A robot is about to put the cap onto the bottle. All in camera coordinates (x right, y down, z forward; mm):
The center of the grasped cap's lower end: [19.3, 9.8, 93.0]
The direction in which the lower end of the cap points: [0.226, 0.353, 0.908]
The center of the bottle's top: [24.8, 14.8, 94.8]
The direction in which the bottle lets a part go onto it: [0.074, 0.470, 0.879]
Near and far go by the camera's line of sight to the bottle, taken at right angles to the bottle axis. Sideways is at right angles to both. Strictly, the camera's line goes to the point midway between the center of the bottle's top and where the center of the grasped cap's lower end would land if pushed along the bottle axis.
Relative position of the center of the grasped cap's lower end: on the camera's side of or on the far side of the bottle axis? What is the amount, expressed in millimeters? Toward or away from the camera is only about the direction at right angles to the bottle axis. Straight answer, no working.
1 mm to the far side
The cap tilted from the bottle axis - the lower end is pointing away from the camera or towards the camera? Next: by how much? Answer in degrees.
10 degrees away
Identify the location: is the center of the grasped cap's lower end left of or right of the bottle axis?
Left
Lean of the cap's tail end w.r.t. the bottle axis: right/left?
Left
